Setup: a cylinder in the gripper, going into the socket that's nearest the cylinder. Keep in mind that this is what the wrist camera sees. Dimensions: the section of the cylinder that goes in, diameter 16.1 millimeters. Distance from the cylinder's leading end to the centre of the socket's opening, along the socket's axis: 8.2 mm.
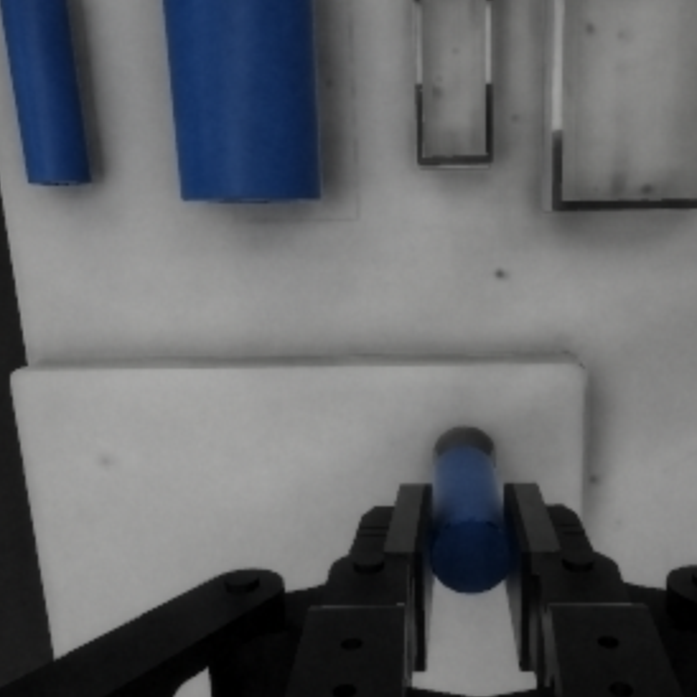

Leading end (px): (464, 475)
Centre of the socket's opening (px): (464, 456)
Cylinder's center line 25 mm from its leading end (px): (465, 510)
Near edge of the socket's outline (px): (463, 426)
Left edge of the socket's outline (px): (432, 457)
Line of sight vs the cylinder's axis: 18 degrees
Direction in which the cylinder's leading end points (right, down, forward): [0.01, -0.24, 0.97]
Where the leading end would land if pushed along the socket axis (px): (463, 464)
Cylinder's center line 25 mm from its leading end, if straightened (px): (465, 511)

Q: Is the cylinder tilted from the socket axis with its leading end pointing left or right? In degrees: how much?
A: 0 degrees

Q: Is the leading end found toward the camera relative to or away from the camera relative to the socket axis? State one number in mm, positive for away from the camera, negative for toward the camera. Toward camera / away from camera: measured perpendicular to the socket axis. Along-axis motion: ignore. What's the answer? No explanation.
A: 2.3

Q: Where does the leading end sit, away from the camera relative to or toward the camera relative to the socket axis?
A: Away

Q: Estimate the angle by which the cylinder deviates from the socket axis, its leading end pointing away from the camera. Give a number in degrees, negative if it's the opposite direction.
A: 1
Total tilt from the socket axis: 1 degree
